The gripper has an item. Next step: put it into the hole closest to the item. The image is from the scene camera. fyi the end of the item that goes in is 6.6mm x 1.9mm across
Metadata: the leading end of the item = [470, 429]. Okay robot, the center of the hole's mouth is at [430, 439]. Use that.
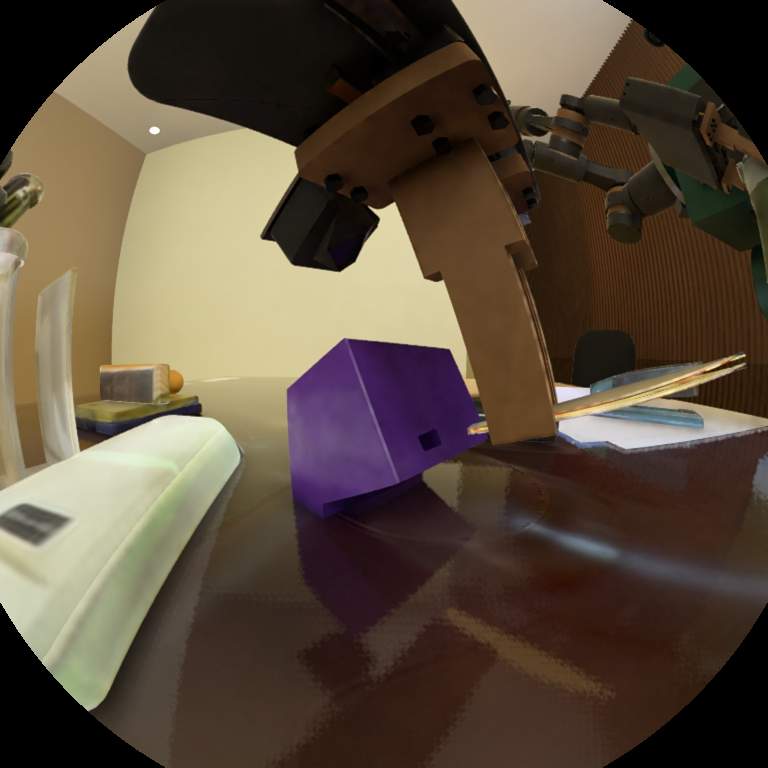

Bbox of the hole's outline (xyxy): [416, 428, 442, 451]
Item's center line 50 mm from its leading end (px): [676, 381]
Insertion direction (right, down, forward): [-0.67, 0.42, 0.60]
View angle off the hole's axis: 56°
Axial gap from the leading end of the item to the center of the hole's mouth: 12.5 mm
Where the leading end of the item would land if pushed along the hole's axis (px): [431, 445]
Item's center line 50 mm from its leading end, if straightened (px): [661, 333]

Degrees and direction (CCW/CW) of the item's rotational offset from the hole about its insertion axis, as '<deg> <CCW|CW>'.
9 CCW

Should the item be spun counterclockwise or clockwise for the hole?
Clockwise

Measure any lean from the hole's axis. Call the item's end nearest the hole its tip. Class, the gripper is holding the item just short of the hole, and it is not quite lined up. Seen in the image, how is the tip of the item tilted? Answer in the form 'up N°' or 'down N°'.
up 12°

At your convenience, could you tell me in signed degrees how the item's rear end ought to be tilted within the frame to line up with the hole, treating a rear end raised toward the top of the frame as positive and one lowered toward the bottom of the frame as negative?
+12°
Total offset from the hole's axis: 1.7 mm
